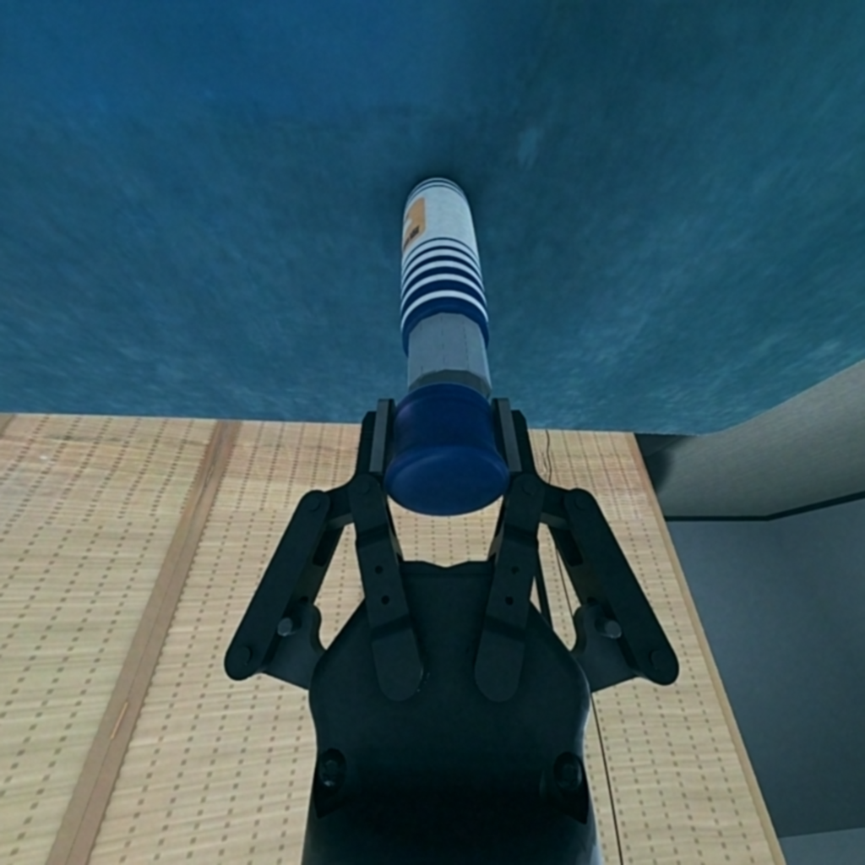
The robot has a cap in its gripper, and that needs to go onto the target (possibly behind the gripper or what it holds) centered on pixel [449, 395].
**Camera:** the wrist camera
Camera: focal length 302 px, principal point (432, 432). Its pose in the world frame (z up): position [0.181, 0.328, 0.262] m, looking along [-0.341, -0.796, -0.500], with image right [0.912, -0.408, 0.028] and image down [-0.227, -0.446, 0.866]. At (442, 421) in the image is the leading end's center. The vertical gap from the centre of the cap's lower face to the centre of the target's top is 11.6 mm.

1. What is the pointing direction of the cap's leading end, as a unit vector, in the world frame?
[-0.08, -0.18, -0.98]
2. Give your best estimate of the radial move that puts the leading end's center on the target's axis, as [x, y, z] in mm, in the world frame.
[4.9, 2.6, 0.0]
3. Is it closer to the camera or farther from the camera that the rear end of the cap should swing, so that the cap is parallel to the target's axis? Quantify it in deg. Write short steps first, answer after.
If it were straight, the cap would be seen about 58° from end-on
It's seen about 47° from end-on
Its rear end leans 58 - 47 = 11° closer to the camera, so its leading end points farther from the camera
So: farther, 11°
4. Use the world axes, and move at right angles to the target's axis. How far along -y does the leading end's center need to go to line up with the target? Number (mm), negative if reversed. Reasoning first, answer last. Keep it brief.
Move right ≈ 3.8 mm, along [0.94, -0.34, 0.00]
Move farther from the camera ≈ -4.1 mm, along [-0.34, -0.94, 0.00]
y: 3.8 × -0.34 + -4.1 × -0.94 = 2.6 mm
So: -2.6
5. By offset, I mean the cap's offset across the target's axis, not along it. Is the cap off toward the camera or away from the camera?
away from the camera
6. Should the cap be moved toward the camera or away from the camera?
toward the camera
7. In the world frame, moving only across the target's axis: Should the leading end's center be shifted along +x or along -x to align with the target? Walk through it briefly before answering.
Move right ≈ 3.8 mm, along [0.94, -0.34, 0.00]
Move farther from the camera ≈ -4.1 mm, along [-0.34, -0.94, 0.00]
x: 3.8 × 0.94 + -4.1 × -0.34 = 5.0 mm
So: +x
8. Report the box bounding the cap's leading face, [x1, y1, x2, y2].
[393, 382, 492, 451]
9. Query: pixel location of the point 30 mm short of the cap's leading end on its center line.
(446, 474)
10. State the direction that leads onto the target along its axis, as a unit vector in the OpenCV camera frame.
[-0.03, -0.87, 0.50]
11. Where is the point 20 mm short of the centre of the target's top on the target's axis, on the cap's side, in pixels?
(451, 431)
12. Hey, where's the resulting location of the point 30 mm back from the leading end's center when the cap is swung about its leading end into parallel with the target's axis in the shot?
(445, 480)
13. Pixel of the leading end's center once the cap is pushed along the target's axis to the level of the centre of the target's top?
(441, 401)
